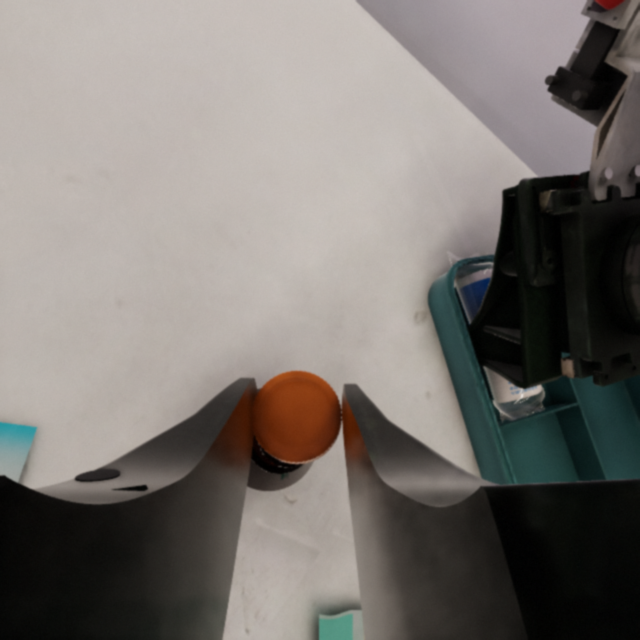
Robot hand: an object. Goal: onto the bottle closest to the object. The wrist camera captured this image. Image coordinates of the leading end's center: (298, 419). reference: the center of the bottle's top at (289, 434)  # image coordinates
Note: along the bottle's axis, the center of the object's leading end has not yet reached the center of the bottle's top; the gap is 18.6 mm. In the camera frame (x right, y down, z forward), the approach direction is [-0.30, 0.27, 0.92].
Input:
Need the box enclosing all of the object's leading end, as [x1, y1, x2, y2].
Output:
[255, 377, 340, 464]
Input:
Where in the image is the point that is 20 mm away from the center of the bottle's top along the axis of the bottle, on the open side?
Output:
(303, 432)
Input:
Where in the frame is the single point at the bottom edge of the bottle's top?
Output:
(289, 467)
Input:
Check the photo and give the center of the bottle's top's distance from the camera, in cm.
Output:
18.0 cm
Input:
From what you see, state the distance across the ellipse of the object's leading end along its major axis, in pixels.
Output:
87 px
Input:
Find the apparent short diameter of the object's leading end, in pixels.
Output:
84 px
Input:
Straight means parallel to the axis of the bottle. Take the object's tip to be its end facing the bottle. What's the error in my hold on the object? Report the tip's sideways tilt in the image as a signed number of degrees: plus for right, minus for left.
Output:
17°
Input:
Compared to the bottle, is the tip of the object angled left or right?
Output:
Right.
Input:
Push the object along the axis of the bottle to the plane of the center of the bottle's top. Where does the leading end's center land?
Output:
(285, 423)
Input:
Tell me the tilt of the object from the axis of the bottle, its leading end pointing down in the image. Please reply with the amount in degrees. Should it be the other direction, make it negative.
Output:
1
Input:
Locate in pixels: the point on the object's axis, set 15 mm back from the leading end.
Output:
(296, 415)
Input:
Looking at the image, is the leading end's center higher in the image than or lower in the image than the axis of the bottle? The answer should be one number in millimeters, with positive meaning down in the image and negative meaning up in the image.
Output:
-4.2
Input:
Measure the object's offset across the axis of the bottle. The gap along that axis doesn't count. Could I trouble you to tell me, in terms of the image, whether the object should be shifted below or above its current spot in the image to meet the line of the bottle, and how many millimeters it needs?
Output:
Below, 4.2 mm
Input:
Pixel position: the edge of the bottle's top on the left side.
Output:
(258, 434)
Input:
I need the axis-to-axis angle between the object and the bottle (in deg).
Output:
17°
